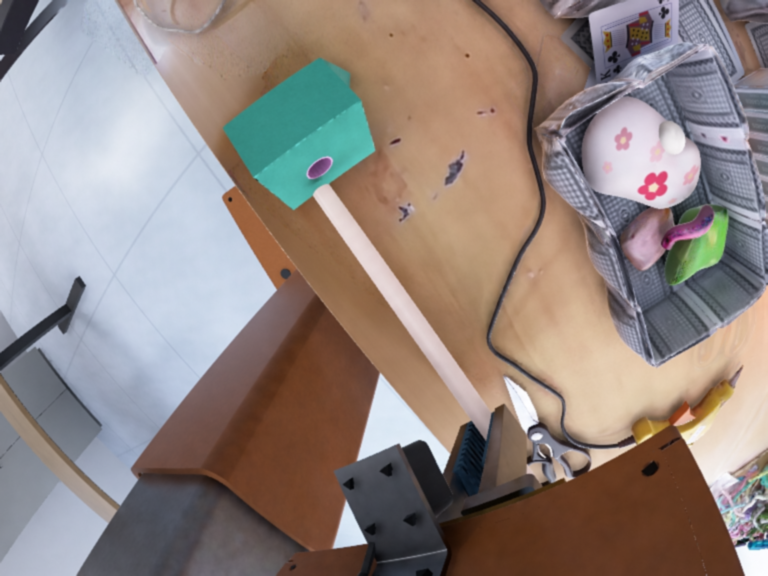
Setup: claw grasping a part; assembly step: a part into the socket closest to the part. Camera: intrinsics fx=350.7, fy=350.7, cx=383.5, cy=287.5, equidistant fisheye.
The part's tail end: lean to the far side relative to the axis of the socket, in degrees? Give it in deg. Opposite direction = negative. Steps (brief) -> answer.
If it were straight, the part would be seen about 64° from end-on
It's seen about 63° from end-on
Its tail end leans 64 - 63 = 1° to the near side, so its leading end points to the far side
=> -1
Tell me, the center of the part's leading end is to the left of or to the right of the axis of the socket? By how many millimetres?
left, 6.6 mm
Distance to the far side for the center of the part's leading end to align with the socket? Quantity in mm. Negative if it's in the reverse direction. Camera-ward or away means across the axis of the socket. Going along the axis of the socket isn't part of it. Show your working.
Leading end at (321, 190), socket at (319, 168)
Gap along the axis ≈ 8.1 mm
Pushed straight in, it lands at (313, 180)
Its miss has a component of 6.2 px to the far side
Scale that way ≈ 0.85 px/mm
Offset = 6.2 / 0.85 = 7.3 mm
=> -7.3
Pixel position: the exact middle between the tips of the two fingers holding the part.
(493, 431)
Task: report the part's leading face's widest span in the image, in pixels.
20 px
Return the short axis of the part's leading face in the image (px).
9 px
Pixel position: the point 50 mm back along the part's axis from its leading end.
(373, 262)
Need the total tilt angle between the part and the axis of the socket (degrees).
1°
